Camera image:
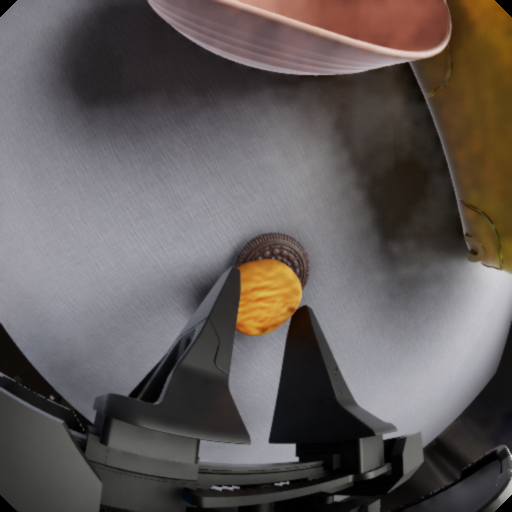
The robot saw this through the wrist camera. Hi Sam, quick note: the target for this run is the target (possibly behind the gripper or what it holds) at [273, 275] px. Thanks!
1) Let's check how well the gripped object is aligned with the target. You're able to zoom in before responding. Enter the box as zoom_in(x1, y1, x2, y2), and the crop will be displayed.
zoom_in(180, 210, 330, 360)
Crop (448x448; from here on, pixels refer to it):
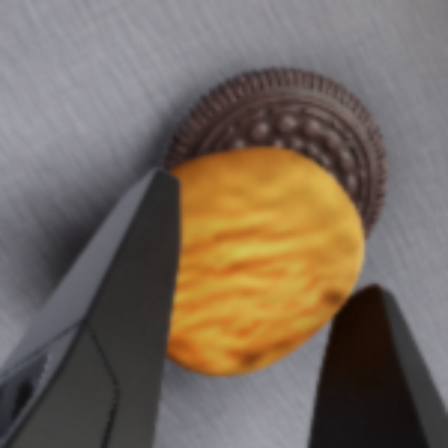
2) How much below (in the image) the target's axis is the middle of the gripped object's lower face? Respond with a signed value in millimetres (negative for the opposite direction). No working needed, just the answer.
9.6
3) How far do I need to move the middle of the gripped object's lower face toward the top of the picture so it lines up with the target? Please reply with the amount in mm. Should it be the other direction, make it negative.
9.6
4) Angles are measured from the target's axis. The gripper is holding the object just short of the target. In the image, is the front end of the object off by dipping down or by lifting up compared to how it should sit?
up
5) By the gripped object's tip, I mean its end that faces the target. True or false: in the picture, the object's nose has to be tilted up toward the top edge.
False
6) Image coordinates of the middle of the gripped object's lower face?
[235, 259]
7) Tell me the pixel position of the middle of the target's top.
[279, 194]
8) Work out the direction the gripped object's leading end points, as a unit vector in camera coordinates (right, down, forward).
[-0.26, -0.36, 0.90]
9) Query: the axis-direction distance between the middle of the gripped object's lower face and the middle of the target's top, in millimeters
5.0
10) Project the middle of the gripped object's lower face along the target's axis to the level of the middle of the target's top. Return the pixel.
[229, 248]
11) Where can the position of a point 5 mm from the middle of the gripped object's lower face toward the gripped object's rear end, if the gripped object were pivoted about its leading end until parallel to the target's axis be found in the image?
[242, 271]
